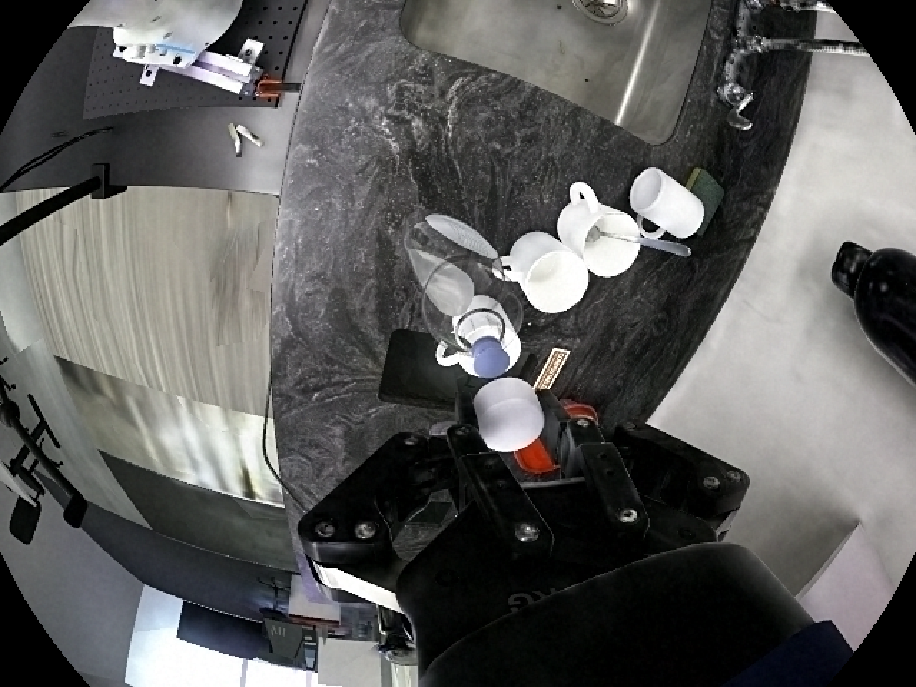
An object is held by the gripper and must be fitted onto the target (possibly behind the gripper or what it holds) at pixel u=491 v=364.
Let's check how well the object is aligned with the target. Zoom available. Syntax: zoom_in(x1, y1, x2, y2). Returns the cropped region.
zoom_in(440, 320, 590, 470)
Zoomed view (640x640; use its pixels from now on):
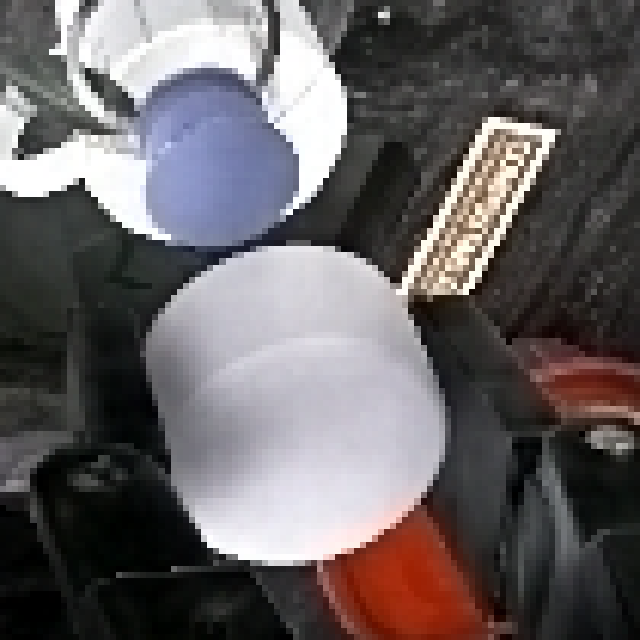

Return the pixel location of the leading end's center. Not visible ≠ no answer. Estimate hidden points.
[277, 361]

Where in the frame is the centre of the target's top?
[223, 187]

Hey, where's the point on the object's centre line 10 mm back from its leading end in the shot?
[294, 417]

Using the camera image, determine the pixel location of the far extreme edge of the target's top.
[242, 246]

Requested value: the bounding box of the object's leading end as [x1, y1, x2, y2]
[139, 244, 412, 467]

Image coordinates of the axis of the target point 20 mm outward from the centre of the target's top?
[257, 291]

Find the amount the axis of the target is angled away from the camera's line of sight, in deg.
39

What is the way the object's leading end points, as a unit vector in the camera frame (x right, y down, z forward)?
[-0.08, -0.46, 0.89]

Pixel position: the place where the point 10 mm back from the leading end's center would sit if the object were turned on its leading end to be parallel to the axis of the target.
[297, 424]

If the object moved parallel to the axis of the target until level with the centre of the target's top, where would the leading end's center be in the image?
[229, 210]

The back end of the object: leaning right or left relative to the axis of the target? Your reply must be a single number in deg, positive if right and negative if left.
0

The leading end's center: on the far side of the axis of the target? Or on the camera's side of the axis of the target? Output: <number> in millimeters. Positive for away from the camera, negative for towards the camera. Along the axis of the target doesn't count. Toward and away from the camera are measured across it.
4.0

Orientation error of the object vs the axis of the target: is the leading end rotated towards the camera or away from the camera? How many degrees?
7° away

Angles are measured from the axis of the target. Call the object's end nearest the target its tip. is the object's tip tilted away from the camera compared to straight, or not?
yes
